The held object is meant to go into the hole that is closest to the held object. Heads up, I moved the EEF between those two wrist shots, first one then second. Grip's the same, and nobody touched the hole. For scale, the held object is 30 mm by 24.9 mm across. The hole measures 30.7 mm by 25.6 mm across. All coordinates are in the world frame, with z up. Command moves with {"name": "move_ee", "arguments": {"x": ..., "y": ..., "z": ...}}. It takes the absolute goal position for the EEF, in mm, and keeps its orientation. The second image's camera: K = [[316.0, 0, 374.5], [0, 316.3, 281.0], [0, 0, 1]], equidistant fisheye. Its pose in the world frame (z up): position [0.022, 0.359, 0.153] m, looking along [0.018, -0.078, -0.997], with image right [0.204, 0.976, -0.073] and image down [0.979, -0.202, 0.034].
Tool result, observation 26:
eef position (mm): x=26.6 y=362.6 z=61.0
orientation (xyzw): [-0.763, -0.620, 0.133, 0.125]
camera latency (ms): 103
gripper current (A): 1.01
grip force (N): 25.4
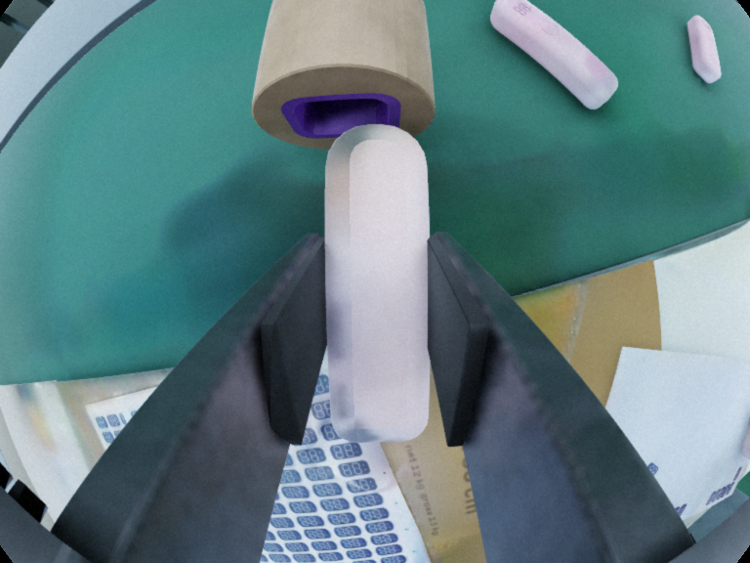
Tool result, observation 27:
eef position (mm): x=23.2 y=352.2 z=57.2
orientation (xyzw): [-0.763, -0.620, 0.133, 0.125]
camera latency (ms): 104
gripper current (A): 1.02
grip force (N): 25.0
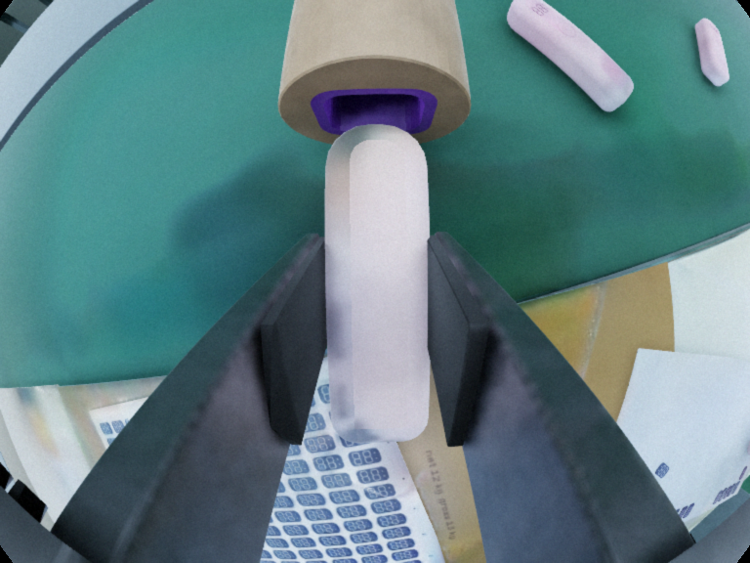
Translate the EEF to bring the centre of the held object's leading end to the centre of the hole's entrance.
{"name": "move_ee", "arguments": {"x": 17.3, "y": 353.5, "z": 60.0}}
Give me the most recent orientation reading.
[-0.763, -0.620, 0.133, 0.125]
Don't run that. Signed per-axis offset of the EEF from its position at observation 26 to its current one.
x=-3.4 y=-10.4 z=-3.8
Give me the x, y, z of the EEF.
x=23.2 y=352.2 z=57.2
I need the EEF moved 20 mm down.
{"name": "move_ee", "arguments": {"x": 23.2, "y": 352.2, "z": 37.2}}
